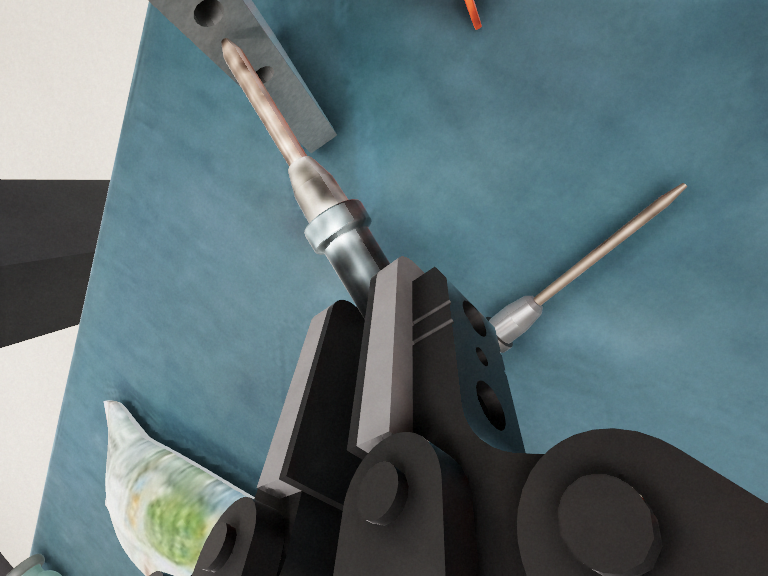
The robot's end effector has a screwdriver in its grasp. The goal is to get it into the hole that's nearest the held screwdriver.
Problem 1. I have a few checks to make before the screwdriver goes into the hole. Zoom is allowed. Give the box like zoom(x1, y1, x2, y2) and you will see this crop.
zoom(130, 0, 320, 190)
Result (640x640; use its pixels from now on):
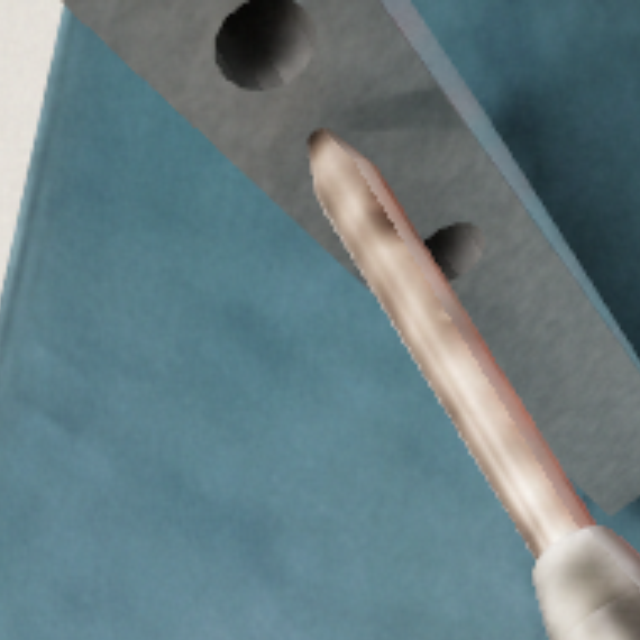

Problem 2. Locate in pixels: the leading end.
(321,141)

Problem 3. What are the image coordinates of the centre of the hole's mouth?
(266,44)

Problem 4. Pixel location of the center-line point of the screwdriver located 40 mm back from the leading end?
(620,632)

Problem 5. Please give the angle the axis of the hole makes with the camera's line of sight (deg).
50 degrees

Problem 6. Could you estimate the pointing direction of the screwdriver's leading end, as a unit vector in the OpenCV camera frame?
[-0.52, -0.85, 0.09]

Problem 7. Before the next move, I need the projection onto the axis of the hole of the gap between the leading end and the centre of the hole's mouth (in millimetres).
1.7 mm

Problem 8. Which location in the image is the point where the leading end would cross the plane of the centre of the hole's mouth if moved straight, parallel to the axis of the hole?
(308,120)

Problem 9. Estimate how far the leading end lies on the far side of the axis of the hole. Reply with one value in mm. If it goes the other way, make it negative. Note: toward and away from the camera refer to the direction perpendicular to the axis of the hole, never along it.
6.9

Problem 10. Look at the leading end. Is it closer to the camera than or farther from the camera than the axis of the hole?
farther

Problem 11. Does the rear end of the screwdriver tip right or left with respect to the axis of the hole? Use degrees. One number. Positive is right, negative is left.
-1

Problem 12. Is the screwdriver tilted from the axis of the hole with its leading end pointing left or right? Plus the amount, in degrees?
right, 1 degree

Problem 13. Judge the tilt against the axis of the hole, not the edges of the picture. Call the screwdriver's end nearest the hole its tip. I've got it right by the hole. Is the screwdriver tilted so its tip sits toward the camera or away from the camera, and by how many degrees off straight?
Tip away from the camera, 5°

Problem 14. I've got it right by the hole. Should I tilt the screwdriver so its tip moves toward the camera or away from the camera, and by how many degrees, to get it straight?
Tip toward the camera, 5°
